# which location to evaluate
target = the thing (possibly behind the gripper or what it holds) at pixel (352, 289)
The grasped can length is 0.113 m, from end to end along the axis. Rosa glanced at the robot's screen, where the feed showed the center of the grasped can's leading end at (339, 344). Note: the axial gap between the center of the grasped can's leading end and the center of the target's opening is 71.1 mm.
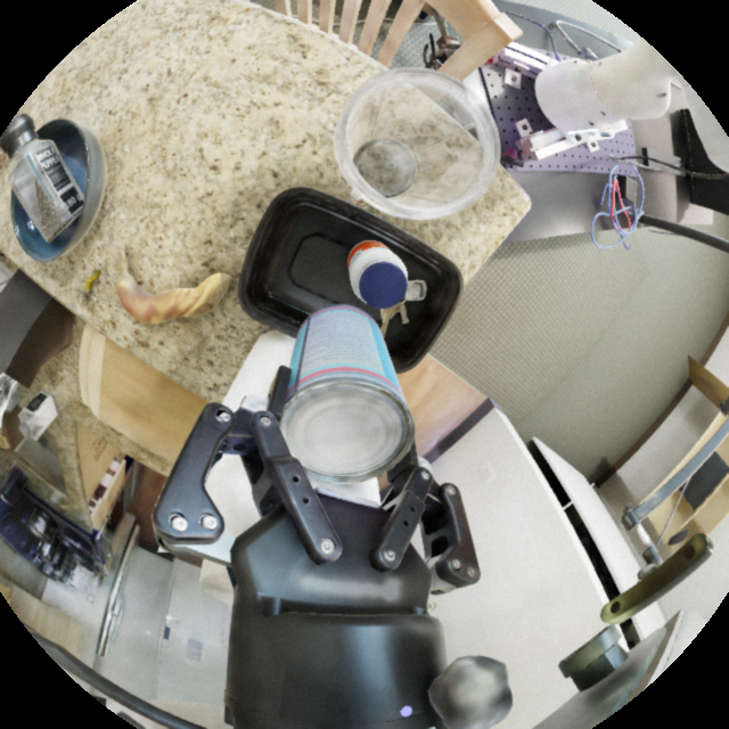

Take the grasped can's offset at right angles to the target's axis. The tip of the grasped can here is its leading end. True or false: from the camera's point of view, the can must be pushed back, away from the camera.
False
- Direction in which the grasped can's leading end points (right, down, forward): [-0.09, -0.50, 0.86]
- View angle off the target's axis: 16°
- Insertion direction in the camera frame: [-0.09, -0.51, 0.86]
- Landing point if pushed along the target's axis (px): (338, 314)
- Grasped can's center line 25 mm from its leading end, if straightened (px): (339, 359)
